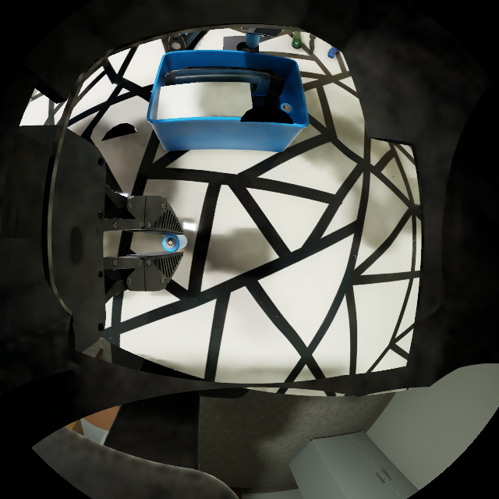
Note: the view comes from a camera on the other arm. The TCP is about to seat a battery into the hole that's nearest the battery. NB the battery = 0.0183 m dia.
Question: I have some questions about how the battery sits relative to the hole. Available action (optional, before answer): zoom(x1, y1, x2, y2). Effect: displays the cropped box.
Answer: zoom(180, 0, 280, 100)
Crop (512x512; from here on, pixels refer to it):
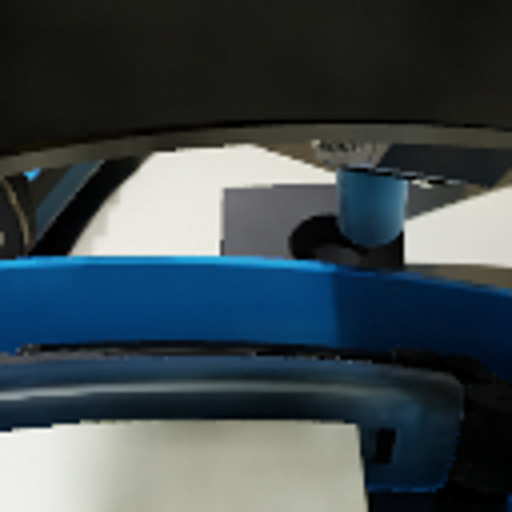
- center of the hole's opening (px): (329, 242)
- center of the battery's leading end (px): (371, 222)
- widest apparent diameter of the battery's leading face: 65 px
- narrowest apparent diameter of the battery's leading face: 48 px
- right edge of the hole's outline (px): (369, 243)
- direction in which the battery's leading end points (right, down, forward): [0.01, -0.50, 0.86]
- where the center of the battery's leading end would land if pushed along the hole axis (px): (370, 242)
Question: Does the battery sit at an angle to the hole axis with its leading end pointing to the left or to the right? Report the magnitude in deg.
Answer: 1 degree right
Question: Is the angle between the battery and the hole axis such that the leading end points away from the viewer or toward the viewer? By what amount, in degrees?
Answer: 4 degrees away
